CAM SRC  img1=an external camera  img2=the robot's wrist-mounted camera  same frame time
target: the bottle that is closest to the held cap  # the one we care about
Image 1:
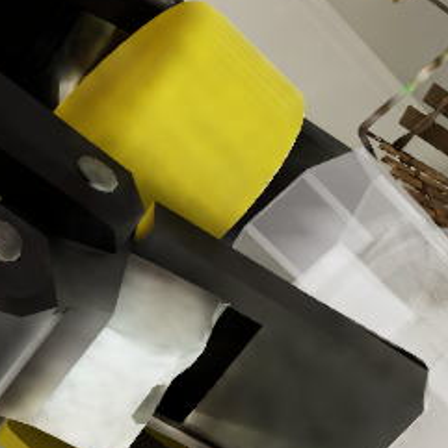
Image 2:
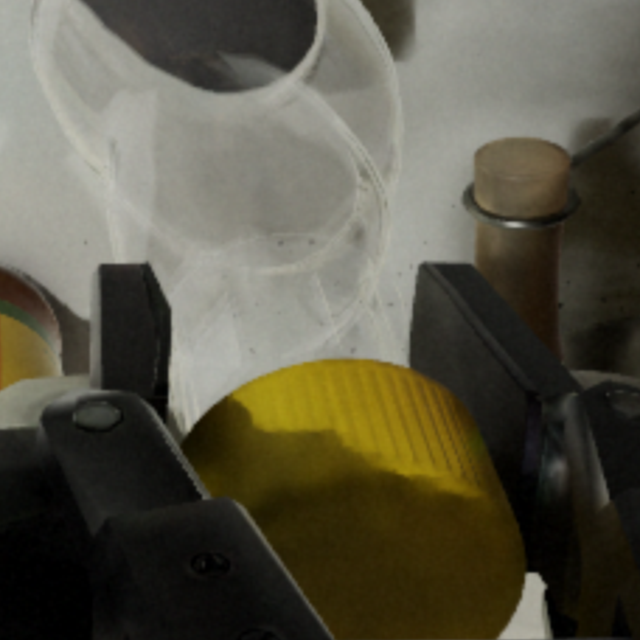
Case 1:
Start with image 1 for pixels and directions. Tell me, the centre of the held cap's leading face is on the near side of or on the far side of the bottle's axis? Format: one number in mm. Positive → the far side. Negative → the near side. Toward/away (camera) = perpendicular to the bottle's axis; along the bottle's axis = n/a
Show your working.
Image 1: leading end at (198, 196), bottle at (288, 234)
Image 2: leading end at (325, 480), bottle at (306, 438)
Let g be the gap along the axis, d the offset away from image 1's camera, and s the offset downward in image 1
s ≈ 4.4 mm
In image 1 it looks 10.9 mm out along the axis: 0.94 g + 0.35 d - 0.01 s = 10.9
In image 2 it looks 0.8 mm across the axis (right is positive): 0.99 d - 0.11 s = 0.8
Solving: g = 11.2 mm, d = 1.3 mm
So: 1.3

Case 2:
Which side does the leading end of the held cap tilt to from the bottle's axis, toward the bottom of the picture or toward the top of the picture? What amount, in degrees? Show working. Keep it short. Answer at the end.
Leading end at (198, 196)
10 mm back along its center line: (137, 139)
If it were straight, that would be at (138, 138)
The difference has a component of 1.3 px toward the bottom of the picture
At about 8.6 px/mm, that's 1.3 / 8.6 = 0.2 mm
Its rear end leans asin(0.2 / 10) = 1° that way, so its leading end points toward the top of the picture
So: 1° up

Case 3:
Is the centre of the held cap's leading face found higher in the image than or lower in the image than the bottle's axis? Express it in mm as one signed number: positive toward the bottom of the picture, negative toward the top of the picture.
4.4
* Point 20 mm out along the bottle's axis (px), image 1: (174, 120)
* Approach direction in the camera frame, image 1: [0.65, 0.66, 0.37]
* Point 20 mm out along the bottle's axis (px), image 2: (343, 572)
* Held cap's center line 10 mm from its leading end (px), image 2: (345, 550)
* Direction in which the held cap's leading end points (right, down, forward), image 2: [-0.05, -0.49, 0.87]
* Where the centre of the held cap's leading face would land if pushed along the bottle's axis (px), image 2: (305, 410)
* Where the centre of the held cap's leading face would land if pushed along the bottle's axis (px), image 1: (261, 257)

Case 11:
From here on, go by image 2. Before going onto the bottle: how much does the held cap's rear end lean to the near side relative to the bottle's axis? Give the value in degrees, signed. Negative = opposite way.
1
